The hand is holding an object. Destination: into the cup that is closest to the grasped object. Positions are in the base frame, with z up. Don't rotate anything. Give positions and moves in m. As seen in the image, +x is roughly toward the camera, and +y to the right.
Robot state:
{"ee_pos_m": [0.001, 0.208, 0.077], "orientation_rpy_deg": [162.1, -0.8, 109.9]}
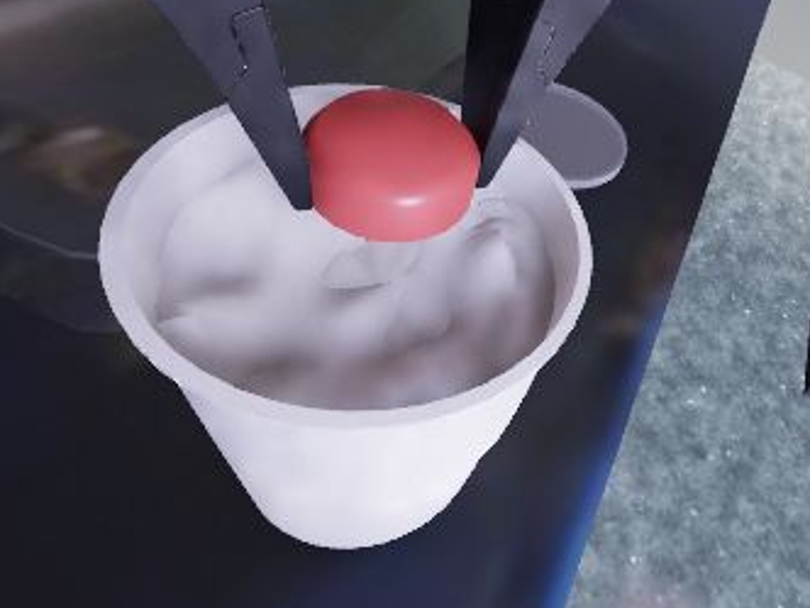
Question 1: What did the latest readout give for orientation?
[162.1, -0.8, 109.9]
